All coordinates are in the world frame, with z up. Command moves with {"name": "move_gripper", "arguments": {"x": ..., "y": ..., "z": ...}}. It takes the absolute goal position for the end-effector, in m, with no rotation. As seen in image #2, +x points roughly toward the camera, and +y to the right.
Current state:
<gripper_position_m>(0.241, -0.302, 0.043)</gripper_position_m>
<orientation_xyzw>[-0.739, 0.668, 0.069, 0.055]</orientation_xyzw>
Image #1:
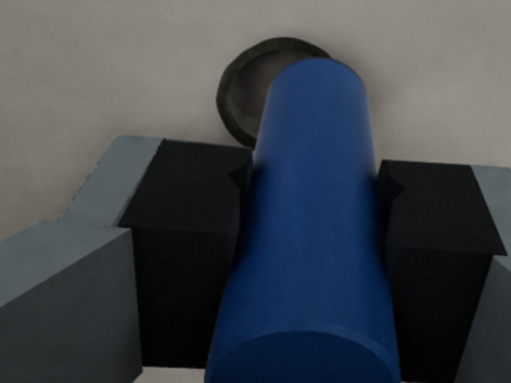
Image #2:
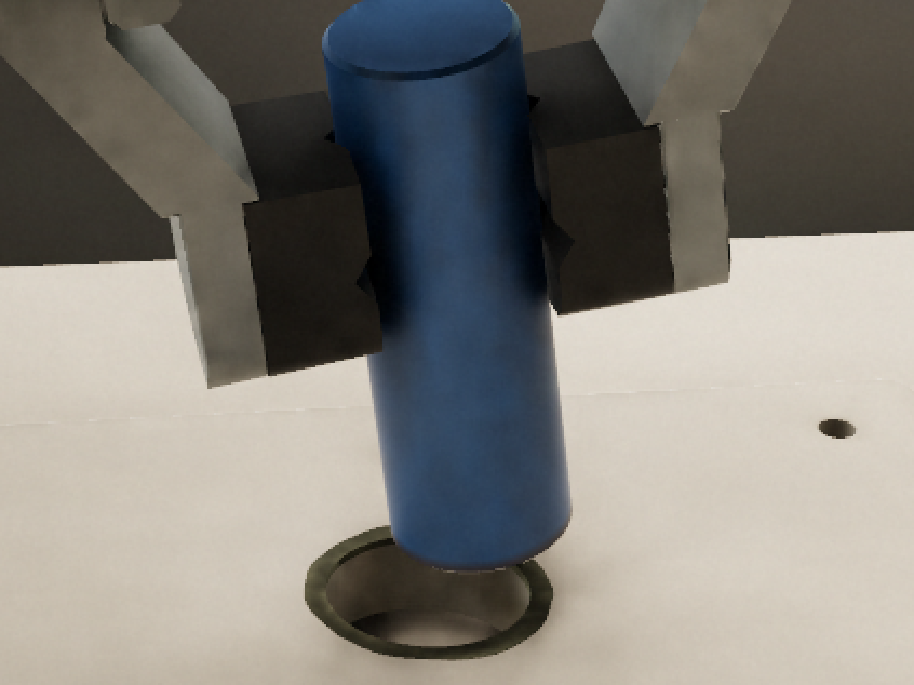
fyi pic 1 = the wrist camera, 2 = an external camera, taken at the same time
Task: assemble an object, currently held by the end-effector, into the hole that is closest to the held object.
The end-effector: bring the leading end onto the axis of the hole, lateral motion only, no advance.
{"name": "move_gripper", "arguments": {"x": 0.244, "y": -0.307, "z": 0.043}}
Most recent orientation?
[-0.739, 0.668, 0.069, 0.055]
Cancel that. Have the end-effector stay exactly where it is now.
{"name": "move_gripper", "arguments": {"x": 0.241, "y": -0.302, "z": 0.043}}
